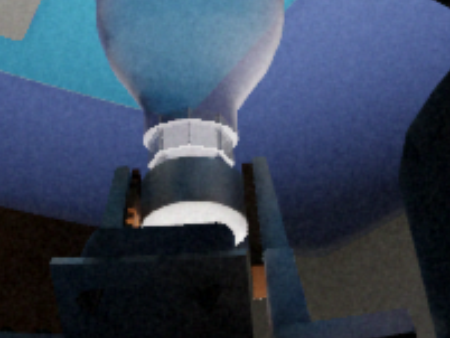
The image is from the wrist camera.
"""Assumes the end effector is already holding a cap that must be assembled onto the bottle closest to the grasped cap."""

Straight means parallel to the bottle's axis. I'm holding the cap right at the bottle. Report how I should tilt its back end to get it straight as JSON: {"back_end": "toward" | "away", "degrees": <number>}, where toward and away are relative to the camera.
{"back_end": "away", "degrees": 11.9}

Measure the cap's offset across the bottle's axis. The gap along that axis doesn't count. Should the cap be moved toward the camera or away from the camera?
toward the camera

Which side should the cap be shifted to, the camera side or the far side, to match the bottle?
The camera side, 3 mm.

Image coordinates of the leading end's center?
x=193, y=185

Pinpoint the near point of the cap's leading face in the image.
x=192, y=153

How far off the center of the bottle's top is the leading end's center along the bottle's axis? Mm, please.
5 mm

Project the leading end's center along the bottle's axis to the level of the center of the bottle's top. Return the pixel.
x=192, y=170

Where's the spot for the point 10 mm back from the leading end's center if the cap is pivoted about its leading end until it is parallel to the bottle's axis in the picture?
x=193, y=217
